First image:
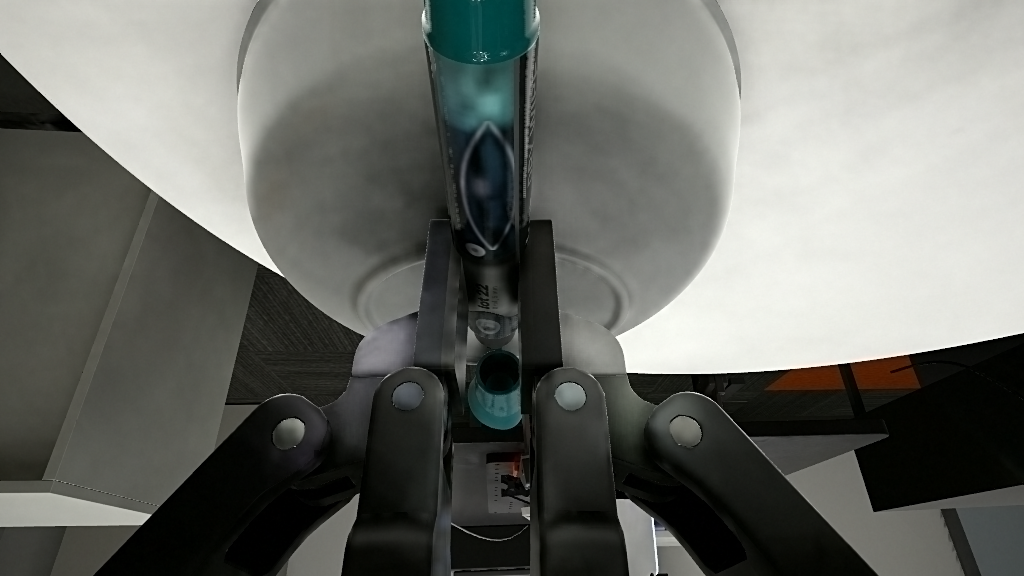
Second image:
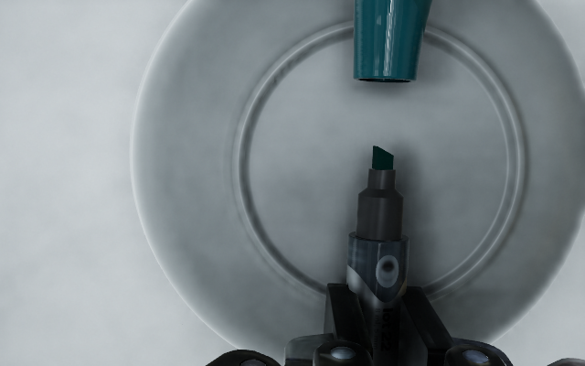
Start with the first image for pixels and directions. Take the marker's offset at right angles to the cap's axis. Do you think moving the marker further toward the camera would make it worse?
No
